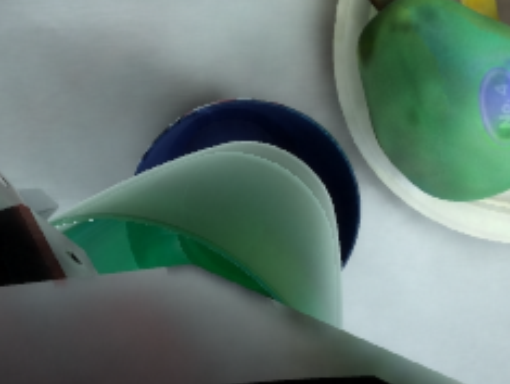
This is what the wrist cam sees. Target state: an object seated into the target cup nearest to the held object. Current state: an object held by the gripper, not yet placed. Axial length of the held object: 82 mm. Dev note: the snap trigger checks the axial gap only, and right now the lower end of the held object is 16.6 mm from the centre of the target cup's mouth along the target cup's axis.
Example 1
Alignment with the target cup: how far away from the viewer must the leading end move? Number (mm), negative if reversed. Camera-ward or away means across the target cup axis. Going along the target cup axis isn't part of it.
4.0

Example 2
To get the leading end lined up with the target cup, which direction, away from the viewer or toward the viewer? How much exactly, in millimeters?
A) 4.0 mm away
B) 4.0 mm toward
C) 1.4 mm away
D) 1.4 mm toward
A

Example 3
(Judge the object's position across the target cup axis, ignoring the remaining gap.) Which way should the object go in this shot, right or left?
It should go left.

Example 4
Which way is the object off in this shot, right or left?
It's off to the right.

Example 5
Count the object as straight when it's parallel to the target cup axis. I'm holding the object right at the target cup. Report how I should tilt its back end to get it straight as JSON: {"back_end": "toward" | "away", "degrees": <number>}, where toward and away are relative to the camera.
{"back_end": "toward", "degrees": 5}

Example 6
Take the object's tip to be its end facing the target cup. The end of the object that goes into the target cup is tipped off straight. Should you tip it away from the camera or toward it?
away

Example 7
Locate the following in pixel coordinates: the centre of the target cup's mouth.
(244, 216)

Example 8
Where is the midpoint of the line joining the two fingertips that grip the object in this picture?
(151, 355)

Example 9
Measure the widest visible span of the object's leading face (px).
166

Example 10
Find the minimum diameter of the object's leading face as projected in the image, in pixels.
143

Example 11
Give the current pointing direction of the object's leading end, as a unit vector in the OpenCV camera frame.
[0.31, -0.36, 0.88]

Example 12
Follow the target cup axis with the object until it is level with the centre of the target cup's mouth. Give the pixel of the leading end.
(248, 203)
